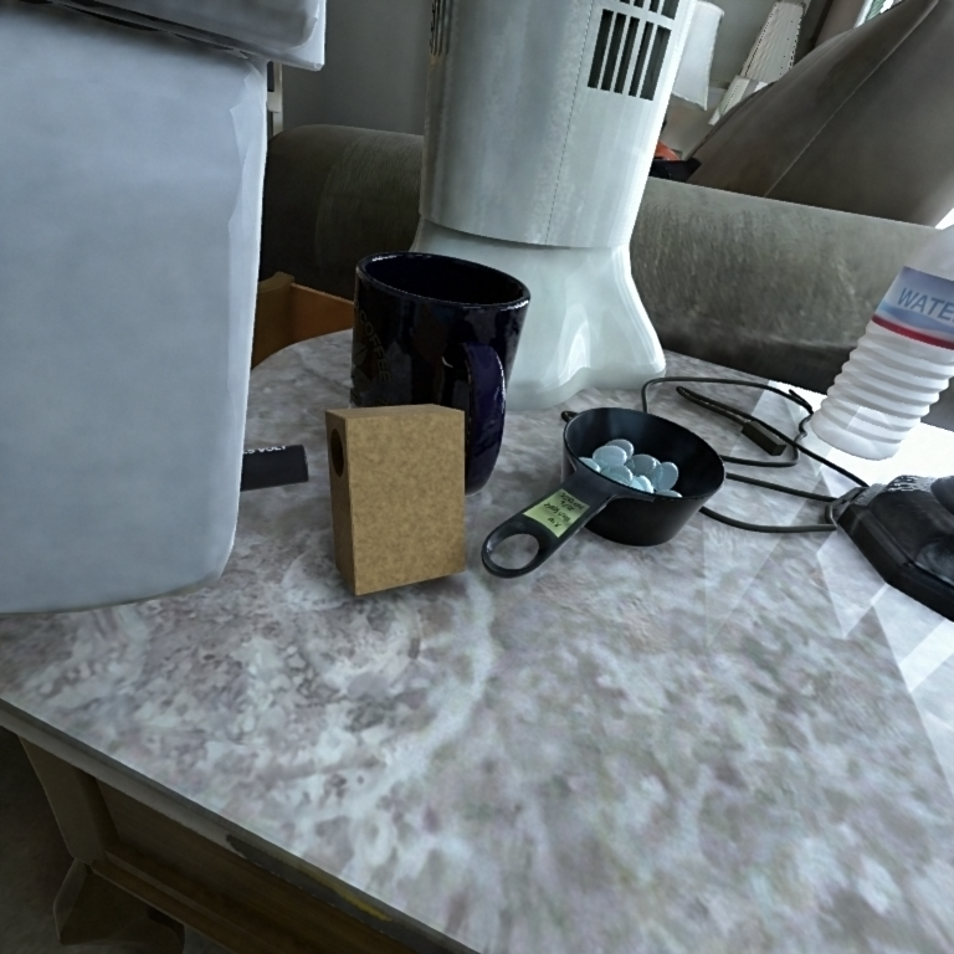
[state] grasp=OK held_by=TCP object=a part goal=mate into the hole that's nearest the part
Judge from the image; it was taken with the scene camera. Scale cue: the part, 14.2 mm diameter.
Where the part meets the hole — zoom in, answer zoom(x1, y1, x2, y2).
zoom(220, 390, 380, 550)
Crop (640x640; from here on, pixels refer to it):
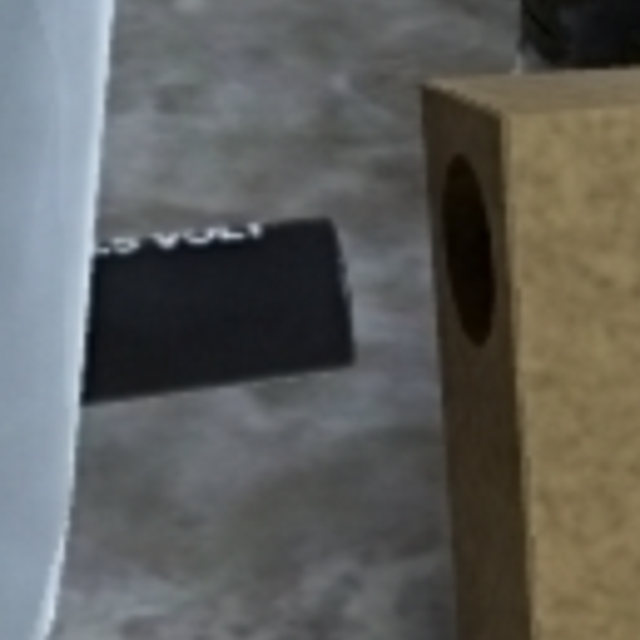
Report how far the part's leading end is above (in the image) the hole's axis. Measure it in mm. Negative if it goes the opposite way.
-3
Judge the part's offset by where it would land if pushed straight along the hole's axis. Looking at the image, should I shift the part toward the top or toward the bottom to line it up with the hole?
Shift it toward the top of the image.
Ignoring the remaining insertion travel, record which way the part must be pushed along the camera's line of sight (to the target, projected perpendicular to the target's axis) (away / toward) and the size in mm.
Toward, 5 mm
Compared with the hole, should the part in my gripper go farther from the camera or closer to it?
It should go closer to the camera.
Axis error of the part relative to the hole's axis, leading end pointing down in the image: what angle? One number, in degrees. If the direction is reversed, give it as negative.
-1.8
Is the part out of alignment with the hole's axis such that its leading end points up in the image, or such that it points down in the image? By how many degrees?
Up, 1.8°
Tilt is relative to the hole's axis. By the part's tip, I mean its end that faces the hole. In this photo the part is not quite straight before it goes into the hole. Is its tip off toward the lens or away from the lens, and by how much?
Toward the lens, 6.9°
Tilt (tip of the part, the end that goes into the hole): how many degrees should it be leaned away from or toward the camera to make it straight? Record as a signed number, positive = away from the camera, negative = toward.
6.9°
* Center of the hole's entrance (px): (467, 250)
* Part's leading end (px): (347, 291)
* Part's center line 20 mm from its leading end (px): (108, 322)
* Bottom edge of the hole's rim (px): (479, 347)
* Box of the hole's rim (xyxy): [443, 153, 494, 347]
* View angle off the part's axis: 86.6°
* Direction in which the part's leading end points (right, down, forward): [0.92, -0.14, 0.36]
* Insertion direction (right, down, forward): [0.88, -0.12, 0.47]
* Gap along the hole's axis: 10 mm
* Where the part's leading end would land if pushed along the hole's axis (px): (457, 280)
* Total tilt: 7.1°
